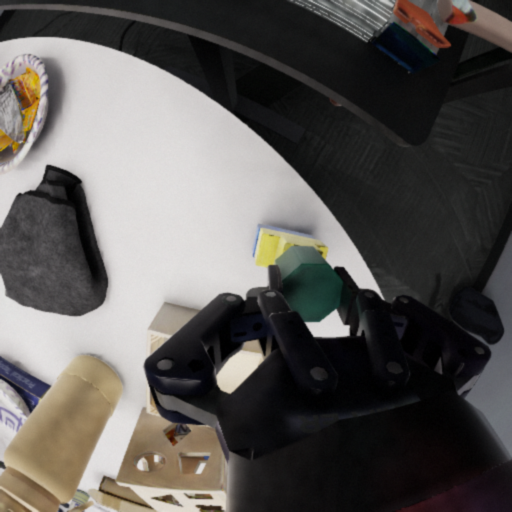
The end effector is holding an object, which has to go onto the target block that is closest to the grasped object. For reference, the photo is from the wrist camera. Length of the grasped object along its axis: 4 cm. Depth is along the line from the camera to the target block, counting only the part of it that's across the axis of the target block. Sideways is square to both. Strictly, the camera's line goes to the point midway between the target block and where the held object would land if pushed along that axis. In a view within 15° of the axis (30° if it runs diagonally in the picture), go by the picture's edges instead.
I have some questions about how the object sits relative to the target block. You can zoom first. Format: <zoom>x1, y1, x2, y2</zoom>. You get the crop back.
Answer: <zoom>250, 210, 350, 310</zoom>
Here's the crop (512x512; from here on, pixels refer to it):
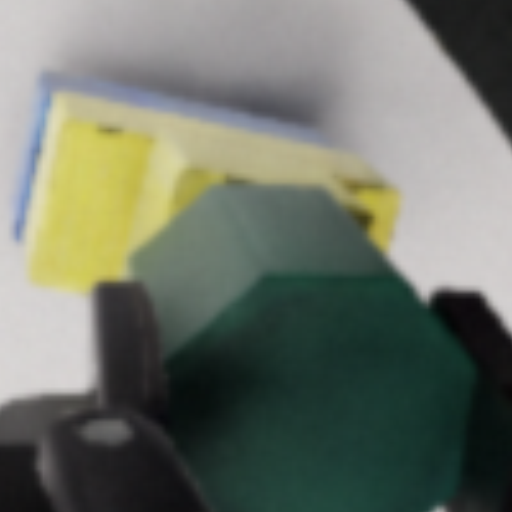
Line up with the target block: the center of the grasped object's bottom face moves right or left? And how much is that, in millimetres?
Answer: 1.9 mm right
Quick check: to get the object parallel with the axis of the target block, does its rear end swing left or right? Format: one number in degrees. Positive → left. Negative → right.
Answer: -1
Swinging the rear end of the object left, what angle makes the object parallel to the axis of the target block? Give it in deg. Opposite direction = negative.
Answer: -1
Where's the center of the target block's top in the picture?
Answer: [253, 285]
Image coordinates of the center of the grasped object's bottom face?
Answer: [255, 312]
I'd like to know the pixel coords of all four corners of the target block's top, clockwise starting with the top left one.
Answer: [180, 164], [379, 211], [320, 397], [127, 358]
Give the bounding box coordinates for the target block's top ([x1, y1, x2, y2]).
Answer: [127, 164, 379, 397]
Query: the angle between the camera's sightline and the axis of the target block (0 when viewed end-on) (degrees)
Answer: 22
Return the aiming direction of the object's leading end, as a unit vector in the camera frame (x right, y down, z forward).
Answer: [-0.01, -0.28, 0.96]
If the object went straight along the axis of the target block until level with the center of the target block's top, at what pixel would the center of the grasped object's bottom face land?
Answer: [240, 287]
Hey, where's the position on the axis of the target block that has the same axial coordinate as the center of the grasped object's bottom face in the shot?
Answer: [268, 309]
